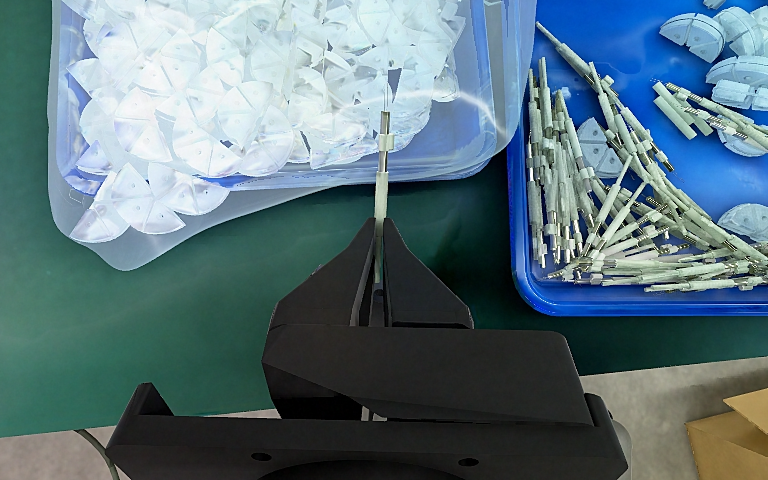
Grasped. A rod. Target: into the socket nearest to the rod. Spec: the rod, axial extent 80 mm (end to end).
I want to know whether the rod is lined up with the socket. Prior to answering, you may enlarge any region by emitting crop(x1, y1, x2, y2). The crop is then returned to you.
crop(320, 200, 430, 310)
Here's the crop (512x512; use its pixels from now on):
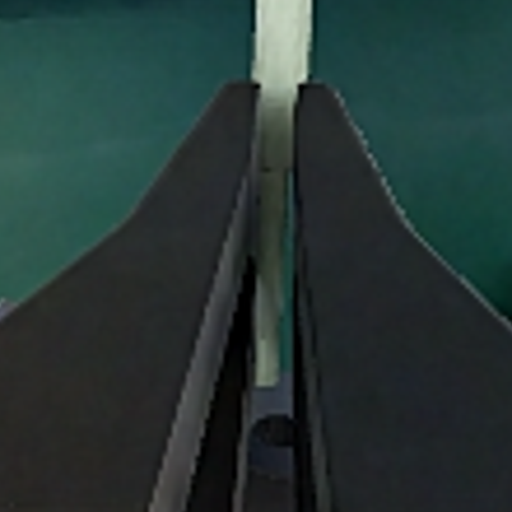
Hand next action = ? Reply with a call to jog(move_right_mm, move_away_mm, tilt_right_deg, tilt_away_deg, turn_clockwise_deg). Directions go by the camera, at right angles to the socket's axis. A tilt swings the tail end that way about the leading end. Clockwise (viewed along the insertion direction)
jog(2.2, -2.2, 4, -5, 0)
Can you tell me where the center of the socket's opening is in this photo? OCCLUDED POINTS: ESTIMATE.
(282, 431)
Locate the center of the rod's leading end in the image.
(264, 382)
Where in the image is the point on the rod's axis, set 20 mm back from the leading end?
(275, 177)
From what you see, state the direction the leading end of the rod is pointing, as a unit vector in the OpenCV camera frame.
[-0.05, 0.94, 0.35]
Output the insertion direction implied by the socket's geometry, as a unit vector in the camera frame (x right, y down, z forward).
[-0.11, 0.90, 0.43]
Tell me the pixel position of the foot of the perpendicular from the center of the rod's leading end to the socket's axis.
(286, 397)
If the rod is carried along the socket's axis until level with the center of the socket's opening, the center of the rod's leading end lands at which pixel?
(260, 416)
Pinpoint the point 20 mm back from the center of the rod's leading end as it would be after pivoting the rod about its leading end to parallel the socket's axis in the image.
(288, 186)
